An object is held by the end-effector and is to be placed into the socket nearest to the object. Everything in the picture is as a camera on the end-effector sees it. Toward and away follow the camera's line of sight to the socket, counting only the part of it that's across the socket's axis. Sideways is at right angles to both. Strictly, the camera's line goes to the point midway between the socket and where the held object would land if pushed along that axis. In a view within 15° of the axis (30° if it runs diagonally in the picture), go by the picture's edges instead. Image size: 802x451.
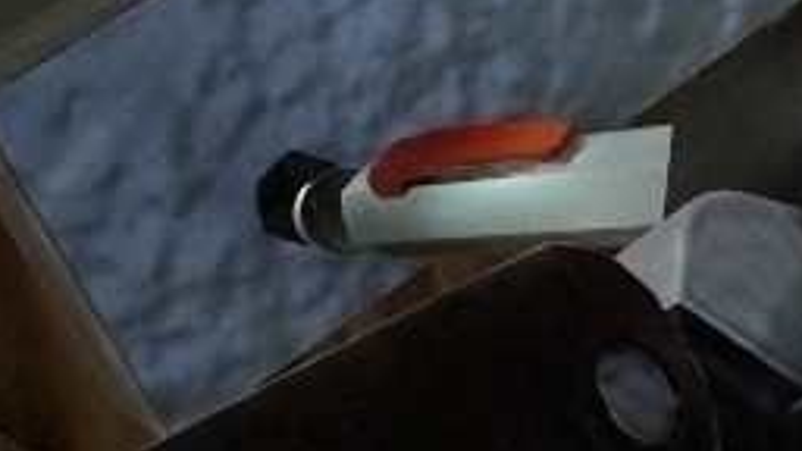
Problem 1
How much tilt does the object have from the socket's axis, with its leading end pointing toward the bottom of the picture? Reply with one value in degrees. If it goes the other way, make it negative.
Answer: 10
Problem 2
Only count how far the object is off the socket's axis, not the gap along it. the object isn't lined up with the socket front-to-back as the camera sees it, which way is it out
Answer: forward, toward the camera
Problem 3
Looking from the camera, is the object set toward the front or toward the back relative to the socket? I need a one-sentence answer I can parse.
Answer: It is set toward the front.
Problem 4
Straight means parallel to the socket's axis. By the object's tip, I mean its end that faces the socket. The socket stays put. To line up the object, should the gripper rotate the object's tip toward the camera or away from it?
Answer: Rotate the tip 3° away from the camera.
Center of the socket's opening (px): [299, 197]
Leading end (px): [322, 213]
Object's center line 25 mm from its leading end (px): [453, 202]
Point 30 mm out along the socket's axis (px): [417, 238]
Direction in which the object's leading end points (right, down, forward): [-0.56, 0.17, 0.81]
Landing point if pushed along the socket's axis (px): [283, 199]
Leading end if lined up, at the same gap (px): [339, 211]
